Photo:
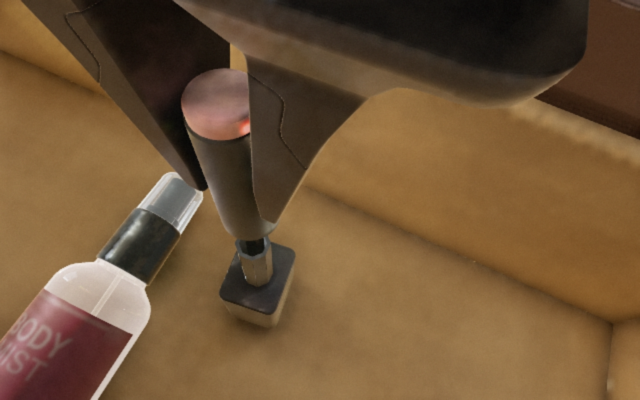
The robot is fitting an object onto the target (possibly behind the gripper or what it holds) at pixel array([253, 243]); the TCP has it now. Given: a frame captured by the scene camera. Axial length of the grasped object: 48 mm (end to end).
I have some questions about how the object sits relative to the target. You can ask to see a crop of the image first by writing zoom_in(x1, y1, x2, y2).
zoom_in(150, 80, 360, 290)
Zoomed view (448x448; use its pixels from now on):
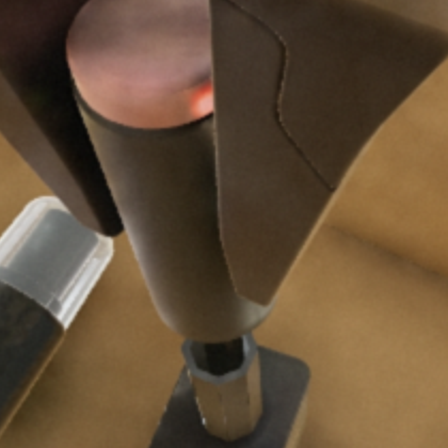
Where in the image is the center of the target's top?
(219, 348)
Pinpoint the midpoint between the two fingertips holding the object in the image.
(212, 240)
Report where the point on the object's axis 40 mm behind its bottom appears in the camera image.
(166, 85)
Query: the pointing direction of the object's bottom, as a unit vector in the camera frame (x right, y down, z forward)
[-0.03, 0.50, 0.87]
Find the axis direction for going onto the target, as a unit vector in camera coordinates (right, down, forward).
[-0.09, 0.43, 0.90]
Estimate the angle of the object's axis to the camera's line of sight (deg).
29°
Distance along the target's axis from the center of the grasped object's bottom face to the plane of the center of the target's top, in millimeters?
31.6 mm
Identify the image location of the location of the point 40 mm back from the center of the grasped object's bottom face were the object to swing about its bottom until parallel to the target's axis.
(188, 111)
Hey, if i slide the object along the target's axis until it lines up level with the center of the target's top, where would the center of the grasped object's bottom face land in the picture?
(228, 360)
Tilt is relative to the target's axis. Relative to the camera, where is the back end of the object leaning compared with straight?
Away from the camera
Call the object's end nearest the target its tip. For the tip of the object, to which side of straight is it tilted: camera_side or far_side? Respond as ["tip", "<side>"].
["tip", "camera_side"]
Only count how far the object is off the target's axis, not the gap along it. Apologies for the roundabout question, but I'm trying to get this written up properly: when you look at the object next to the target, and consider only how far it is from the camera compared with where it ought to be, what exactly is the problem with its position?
It's too close to the camera
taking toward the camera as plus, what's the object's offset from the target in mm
+2.3 mm
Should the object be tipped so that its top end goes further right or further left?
right
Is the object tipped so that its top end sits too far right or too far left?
left
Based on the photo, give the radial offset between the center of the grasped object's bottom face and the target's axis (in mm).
2.6 mm
